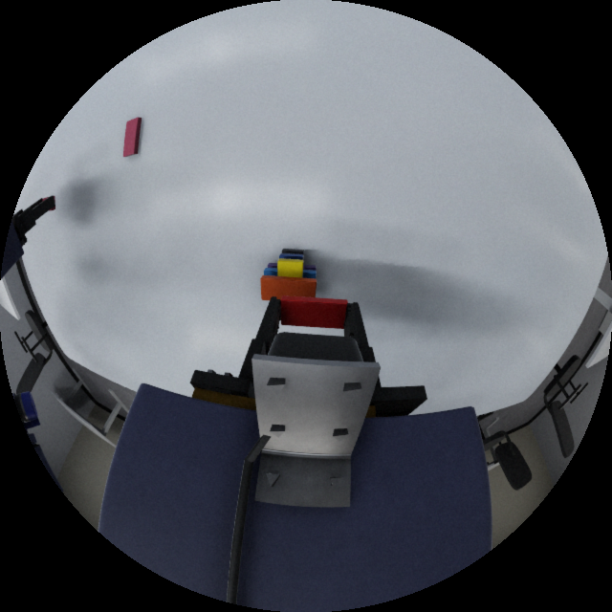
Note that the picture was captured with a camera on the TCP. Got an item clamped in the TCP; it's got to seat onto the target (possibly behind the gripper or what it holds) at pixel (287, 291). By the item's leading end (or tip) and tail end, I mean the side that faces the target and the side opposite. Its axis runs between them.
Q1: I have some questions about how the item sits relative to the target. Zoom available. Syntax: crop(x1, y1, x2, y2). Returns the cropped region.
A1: crop(230, 210, 390, 370)
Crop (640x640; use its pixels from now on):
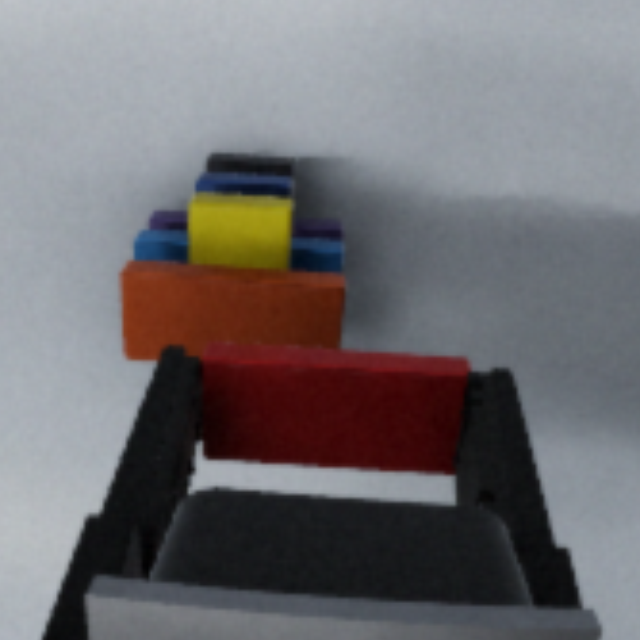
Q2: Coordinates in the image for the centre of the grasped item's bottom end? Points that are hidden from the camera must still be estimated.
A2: [334, 398]
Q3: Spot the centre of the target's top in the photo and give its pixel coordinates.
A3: [229, 325]
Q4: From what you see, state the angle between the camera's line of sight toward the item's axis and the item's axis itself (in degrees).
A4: 32°
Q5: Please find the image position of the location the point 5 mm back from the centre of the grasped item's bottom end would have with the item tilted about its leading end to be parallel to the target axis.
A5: [334, 415]
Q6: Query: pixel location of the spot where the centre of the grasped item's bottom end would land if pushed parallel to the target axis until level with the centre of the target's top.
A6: [337, 330]
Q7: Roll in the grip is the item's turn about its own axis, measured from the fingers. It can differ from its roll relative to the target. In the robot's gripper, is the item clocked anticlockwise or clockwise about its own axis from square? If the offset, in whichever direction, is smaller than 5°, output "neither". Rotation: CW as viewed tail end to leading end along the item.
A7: neither
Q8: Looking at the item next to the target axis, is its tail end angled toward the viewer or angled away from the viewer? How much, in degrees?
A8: Toward, 1°
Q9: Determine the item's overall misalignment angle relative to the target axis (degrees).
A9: 1°
